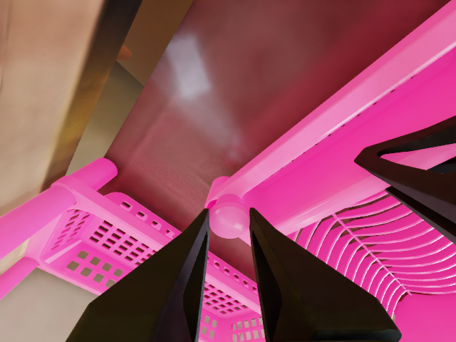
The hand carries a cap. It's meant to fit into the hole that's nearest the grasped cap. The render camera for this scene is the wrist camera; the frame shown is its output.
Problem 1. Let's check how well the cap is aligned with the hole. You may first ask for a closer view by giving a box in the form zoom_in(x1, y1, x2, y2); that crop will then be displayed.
zoom_in(180, 160, 280, 260)
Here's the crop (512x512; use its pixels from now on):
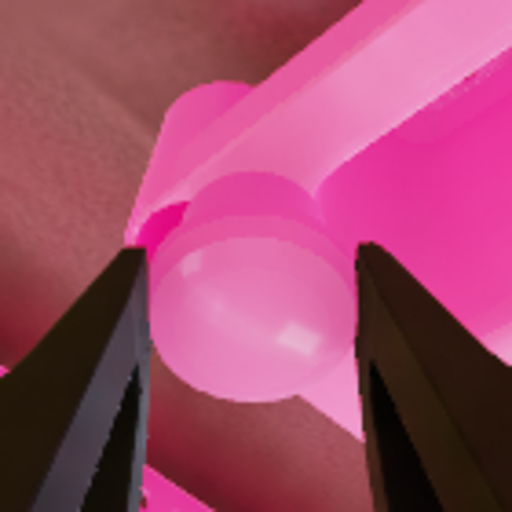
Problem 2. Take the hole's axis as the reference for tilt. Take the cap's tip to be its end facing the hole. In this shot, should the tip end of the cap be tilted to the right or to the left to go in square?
It should be tilted to the right.
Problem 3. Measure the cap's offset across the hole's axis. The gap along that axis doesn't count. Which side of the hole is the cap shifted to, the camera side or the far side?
The camera side, 12 mm.
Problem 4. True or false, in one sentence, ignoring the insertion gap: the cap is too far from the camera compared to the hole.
False, it is not too far from the camera.
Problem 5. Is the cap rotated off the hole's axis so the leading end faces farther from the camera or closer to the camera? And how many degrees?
9° farther
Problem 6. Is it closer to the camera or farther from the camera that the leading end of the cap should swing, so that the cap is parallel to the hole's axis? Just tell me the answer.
Closer
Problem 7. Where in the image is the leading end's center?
[252, 233]
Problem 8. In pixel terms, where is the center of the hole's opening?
[206, 256]
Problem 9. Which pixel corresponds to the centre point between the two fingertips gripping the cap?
[252, 281]
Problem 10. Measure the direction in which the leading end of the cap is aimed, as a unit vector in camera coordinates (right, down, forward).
[0.01, -0.39, 0.92]
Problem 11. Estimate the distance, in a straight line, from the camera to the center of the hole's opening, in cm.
14.7 cm
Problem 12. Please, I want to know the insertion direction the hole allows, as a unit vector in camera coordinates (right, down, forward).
[0.13, -0.52, 0.85]
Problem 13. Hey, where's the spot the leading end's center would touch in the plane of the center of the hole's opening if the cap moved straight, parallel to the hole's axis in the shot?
[257, 209]
